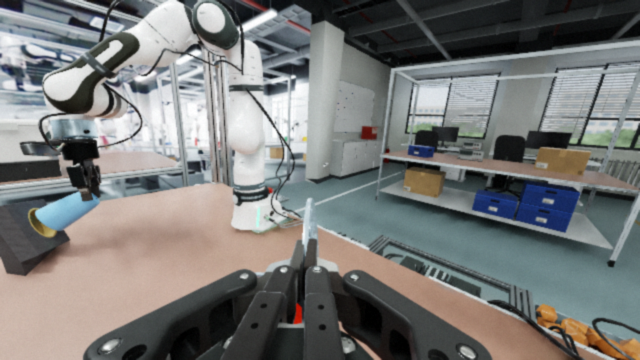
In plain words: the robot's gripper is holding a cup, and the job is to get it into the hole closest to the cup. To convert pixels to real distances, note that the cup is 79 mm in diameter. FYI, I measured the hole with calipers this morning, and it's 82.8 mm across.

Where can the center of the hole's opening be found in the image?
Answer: (43, 222)

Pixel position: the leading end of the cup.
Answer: (50, 220)

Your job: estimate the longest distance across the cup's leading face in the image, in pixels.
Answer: 34 px

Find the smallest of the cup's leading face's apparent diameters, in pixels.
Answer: 14 px

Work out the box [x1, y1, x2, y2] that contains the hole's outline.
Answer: [29, 209, 55, 235]

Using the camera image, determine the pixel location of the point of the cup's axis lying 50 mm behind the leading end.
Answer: (70, 209)

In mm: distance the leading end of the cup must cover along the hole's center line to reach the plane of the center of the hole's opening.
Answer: 11.5 mm

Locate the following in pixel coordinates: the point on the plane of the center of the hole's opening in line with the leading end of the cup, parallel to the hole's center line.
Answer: (44, 222)

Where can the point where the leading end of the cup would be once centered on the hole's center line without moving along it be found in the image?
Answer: (48, 220)

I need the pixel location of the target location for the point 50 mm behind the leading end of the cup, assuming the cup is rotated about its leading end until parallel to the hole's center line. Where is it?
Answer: (72, 212)

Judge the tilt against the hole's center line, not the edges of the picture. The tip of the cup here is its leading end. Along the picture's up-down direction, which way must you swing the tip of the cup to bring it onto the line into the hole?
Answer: Upward

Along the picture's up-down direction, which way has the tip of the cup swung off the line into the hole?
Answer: Downward

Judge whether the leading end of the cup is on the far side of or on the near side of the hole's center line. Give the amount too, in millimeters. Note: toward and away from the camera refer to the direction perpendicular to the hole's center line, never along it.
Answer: Can't tell exactly from this view: somewhere between 8.0 mm to the near side and 10.0 mm to the far side. I'd look again from closer, or from another side.
